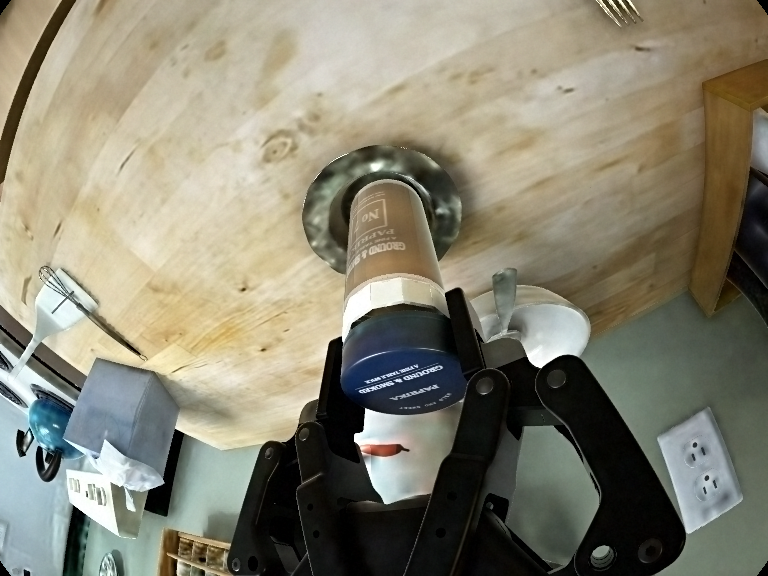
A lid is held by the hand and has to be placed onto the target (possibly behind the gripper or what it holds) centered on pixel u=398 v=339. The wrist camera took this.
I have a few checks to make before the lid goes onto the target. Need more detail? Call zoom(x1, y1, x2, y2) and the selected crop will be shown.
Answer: zoom(290, 230, 520, 460)
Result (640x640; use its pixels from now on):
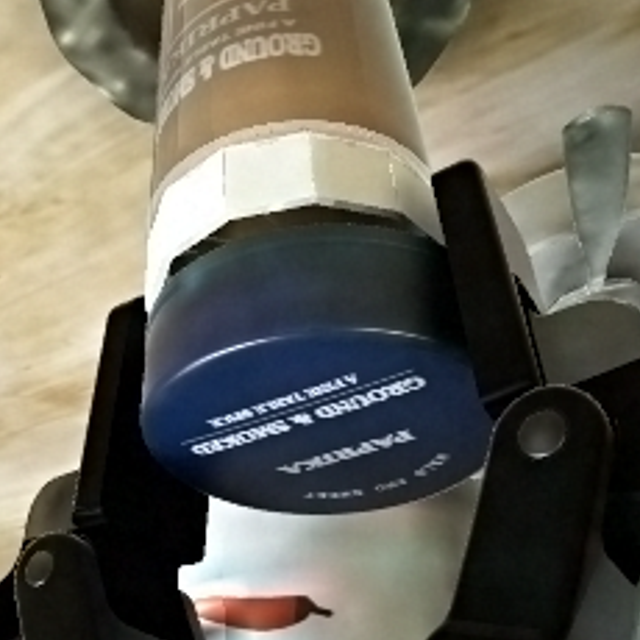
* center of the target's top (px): (302, 305)
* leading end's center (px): (327, 344)
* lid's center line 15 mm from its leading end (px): (330, 434)
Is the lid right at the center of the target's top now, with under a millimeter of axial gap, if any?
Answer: no
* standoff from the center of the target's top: 5.9 mm
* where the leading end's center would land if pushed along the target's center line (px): (323, 311)
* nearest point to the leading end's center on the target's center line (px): (306, 338)
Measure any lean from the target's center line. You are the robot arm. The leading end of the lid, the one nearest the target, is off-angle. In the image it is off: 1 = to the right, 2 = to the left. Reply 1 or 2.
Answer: 1
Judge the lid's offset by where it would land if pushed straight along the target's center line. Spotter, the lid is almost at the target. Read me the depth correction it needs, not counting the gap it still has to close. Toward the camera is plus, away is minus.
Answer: +2.0 mm
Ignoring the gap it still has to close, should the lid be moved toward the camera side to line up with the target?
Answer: Yes
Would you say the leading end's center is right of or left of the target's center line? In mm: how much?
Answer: right, 2.9 mm
